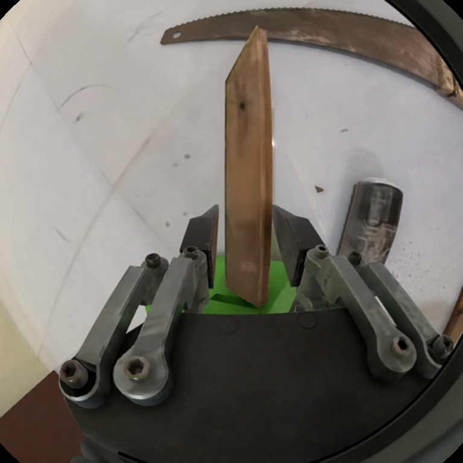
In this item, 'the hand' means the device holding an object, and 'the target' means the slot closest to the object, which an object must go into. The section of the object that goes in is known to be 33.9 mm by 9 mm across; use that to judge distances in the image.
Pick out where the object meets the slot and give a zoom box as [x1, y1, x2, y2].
[120, 110, 380, 370]
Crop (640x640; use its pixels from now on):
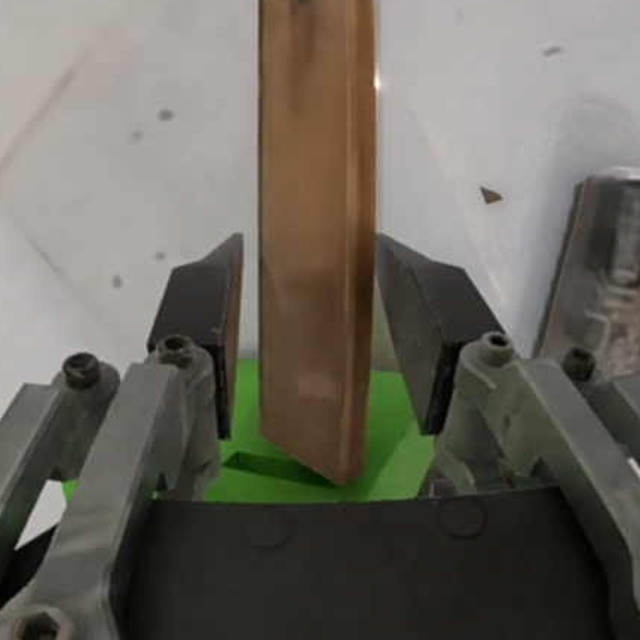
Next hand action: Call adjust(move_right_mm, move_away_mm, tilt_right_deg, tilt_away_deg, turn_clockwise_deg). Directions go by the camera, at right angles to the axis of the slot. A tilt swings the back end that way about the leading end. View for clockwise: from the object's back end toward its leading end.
adjust(-7.2, 0.4, -4, -1, -26)
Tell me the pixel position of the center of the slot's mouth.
[282, 469]
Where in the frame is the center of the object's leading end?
[308, 456]
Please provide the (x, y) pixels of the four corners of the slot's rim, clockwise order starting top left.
[219, 466], [237, 450], [348, 471], [335, 489]
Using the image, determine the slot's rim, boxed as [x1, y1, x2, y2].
[219, 450, 348, 489]
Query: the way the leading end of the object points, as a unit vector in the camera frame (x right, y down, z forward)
[0.00, 0.98, 0.18]
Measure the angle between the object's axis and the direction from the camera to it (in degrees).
62°
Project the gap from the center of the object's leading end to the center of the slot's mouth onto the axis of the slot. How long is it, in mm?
4 mm
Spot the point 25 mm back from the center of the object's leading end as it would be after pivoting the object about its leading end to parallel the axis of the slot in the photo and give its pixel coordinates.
[304, 370]
